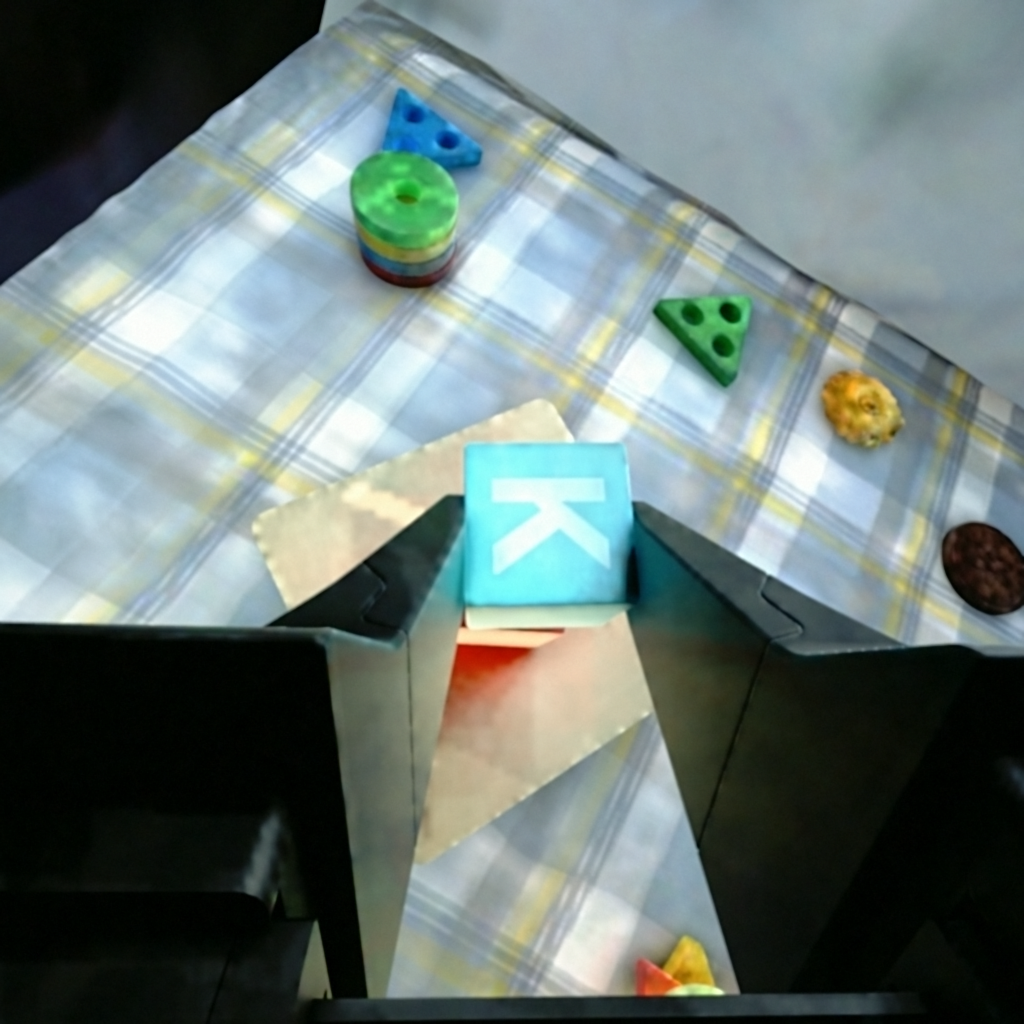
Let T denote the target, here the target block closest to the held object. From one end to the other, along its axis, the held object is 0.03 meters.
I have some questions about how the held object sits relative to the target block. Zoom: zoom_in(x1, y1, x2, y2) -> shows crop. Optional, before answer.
zoom_in(350, 450, 600, 700)
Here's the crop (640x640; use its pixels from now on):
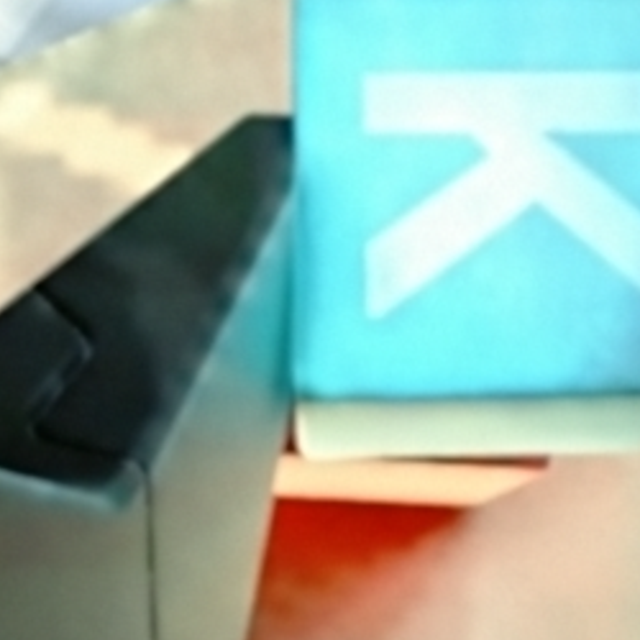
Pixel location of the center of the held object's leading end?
(468, 282)
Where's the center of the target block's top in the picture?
(415, 318)
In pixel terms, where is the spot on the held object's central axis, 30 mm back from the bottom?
(511, 179)
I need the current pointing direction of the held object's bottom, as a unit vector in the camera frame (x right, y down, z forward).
[-0.06, 0.31, 0.95]
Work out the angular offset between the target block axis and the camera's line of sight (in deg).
18 degrees
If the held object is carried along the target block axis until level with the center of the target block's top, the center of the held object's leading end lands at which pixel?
(402, 349)
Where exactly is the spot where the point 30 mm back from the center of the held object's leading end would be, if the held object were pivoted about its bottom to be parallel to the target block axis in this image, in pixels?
(578, 171)
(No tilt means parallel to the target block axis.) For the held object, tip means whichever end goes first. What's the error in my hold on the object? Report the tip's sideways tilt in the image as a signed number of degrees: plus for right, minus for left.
9°
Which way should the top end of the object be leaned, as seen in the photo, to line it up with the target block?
Right
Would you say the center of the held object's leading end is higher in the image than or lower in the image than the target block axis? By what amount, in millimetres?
Lower, 3.3 mm
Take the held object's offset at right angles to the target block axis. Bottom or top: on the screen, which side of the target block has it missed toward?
bottom
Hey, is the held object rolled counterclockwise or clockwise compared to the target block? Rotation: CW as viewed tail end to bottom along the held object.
Counterclockwise
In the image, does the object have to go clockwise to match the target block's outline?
Yes.
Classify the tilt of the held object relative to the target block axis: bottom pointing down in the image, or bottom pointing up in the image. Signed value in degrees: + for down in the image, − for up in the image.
-1
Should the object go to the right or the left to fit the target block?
It should go to the right.
